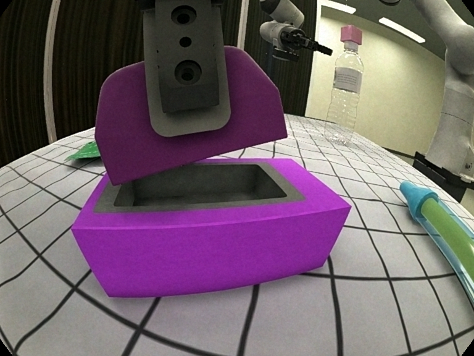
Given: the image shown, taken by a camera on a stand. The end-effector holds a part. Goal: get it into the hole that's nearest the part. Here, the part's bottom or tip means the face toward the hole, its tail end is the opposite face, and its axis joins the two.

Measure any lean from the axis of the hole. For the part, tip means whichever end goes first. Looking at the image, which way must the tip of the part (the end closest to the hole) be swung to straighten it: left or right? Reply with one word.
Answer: left
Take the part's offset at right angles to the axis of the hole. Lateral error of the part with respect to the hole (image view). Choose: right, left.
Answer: Left
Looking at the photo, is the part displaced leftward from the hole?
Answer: Yes
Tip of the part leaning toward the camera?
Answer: Yes
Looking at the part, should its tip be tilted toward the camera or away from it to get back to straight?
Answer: away
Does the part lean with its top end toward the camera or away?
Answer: away
